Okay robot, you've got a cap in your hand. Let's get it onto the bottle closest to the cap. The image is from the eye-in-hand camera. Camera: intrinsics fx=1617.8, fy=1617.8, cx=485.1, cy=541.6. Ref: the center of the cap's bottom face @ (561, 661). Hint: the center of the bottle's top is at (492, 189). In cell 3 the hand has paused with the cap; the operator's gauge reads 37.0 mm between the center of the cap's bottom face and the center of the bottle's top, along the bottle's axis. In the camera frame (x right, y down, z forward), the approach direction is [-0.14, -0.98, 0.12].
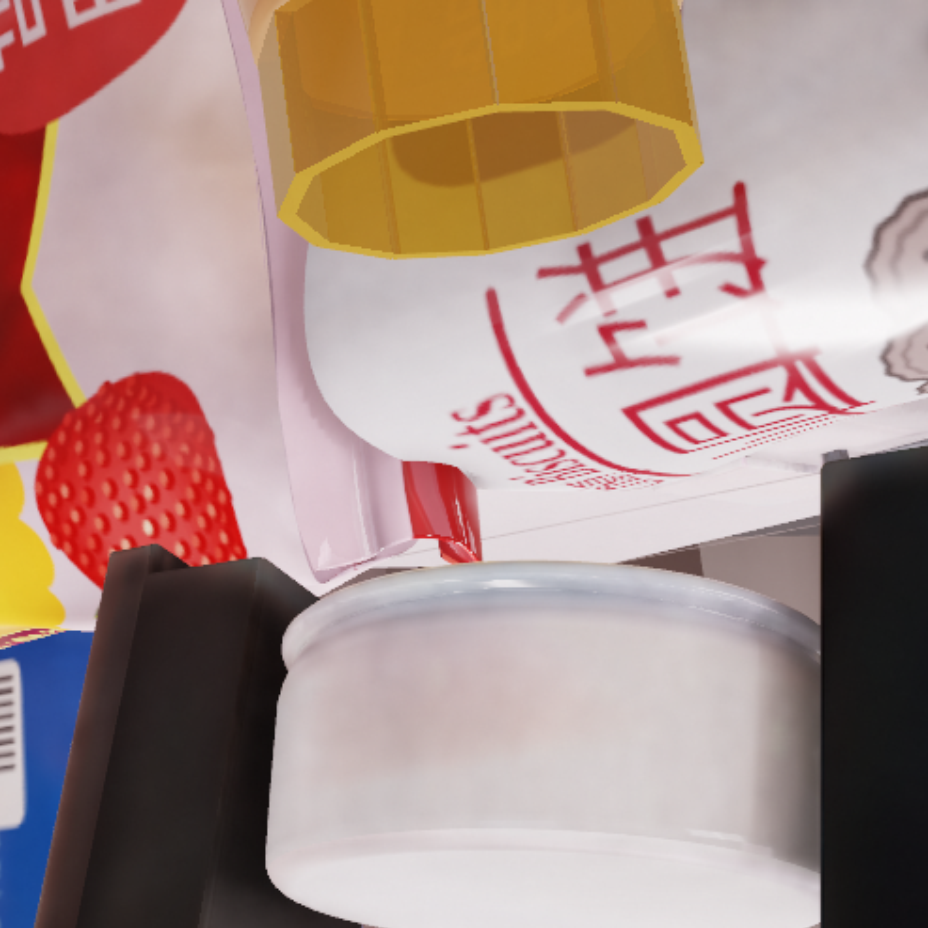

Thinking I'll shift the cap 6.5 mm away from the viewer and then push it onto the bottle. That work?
No. Swing the cap's tail end 10° to the right and 16° away from the viewer, pivoting on its leading end. Then make that move, and slide it straight on.
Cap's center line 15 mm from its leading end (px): (553, 875)
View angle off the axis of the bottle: 71°
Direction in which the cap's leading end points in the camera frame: [0.05, -0.92, 0.38]
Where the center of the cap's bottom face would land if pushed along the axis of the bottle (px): (488, 159)
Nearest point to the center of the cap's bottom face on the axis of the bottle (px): (561, 665)
